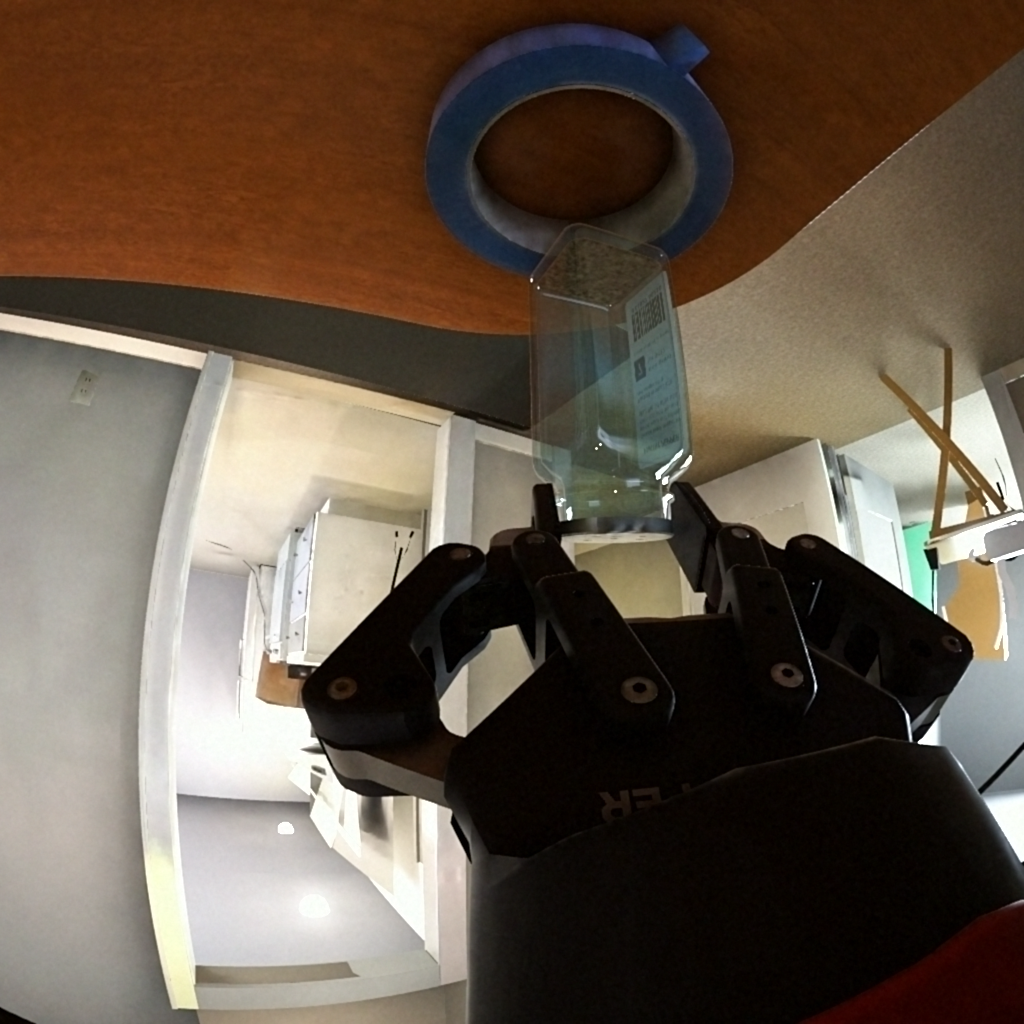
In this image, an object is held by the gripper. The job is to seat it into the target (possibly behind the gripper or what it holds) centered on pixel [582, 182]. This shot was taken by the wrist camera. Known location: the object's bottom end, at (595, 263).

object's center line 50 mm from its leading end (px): (604, 379)
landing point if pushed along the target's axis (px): (593, 249)
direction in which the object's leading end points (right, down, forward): [0.00, -0.99, 0.14]
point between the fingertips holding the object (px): (609, 504)
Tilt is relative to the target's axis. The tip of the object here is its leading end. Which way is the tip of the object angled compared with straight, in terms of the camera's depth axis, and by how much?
Toward the camera, 11°
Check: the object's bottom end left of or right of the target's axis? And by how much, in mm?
right, 0.2 mm
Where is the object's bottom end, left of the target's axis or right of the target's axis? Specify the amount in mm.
right, 0.2 mm
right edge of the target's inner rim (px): (691, 173)
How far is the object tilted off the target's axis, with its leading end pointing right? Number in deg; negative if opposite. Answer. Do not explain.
2
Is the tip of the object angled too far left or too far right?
Too far right
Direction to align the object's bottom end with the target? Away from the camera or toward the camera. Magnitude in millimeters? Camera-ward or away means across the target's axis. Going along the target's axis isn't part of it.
toward, 33.2 mm
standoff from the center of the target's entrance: 8.6 mm
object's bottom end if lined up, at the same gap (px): (584, 195)
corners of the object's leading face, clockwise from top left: (570, 217), (670, 249), (615, 299), (525, 278)
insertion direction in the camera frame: [0.00, -0.95, 0.32]
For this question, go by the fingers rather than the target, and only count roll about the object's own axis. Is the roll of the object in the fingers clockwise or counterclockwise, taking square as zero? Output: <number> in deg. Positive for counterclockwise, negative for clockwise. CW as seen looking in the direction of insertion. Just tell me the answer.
-21
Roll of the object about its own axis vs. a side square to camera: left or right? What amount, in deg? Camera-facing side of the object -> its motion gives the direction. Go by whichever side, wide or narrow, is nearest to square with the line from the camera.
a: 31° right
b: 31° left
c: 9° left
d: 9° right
a
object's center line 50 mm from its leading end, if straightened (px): (609, 365)
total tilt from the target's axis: 11°
